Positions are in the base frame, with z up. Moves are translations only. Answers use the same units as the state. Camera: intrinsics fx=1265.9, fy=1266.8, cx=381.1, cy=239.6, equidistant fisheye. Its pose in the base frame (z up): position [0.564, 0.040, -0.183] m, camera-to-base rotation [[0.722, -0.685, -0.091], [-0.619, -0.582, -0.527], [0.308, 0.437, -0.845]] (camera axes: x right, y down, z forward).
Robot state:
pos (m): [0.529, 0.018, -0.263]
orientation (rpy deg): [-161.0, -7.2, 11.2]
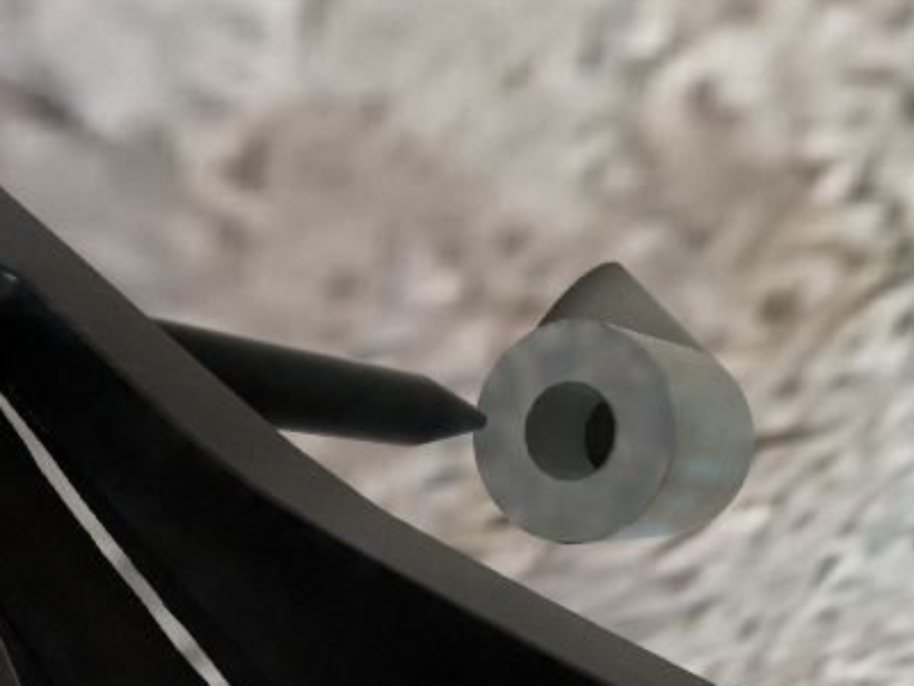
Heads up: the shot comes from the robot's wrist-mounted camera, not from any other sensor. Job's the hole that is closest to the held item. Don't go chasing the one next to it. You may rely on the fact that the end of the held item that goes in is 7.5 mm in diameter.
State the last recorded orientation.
[-161.0, -7.2, 11.2]
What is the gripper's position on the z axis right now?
-0.263 m
